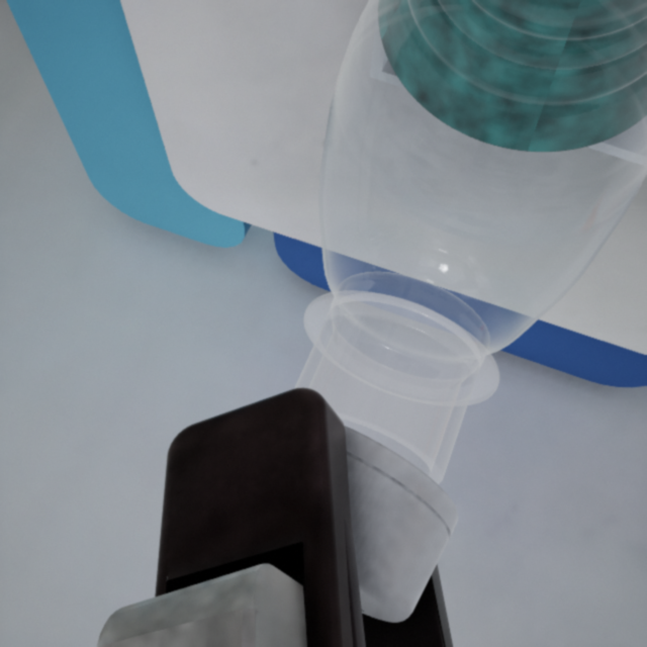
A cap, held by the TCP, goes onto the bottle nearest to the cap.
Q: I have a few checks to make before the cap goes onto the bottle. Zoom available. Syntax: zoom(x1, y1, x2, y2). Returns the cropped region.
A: zoom(150, 260, 520, 630)
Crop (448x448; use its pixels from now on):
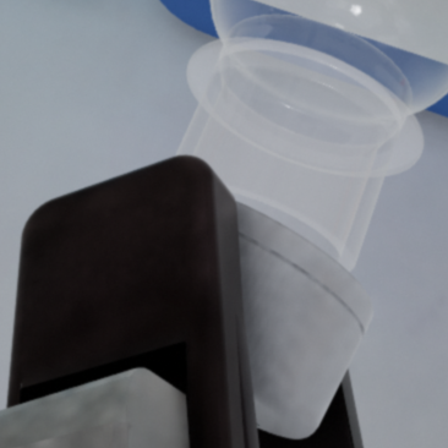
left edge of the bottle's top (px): (158, 192)
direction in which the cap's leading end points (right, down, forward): [0.46, -0.79, 0.40]
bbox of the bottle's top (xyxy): [159, 179, 355, 278]
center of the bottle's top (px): (254, 231)
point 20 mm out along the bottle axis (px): (192, 390)
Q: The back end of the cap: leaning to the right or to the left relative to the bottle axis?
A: left
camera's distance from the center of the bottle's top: 11.2 cm
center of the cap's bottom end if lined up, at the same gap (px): (247, 250)
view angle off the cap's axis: 75 deg
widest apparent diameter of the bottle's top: 209 px
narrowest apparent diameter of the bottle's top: 62 px
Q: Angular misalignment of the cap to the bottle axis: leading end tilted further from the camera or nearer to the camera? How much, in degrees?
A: 0 deg
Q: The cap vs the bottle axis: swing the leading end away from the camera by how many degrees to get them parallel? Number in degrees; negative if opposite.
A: 0
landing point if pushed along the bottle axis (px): (256, 233)
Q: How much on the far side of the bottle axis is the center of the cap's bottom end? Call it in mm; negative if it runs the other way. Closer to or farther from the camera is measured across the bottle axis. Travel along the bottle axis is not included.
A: 0
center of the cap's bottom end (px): (249, 252)
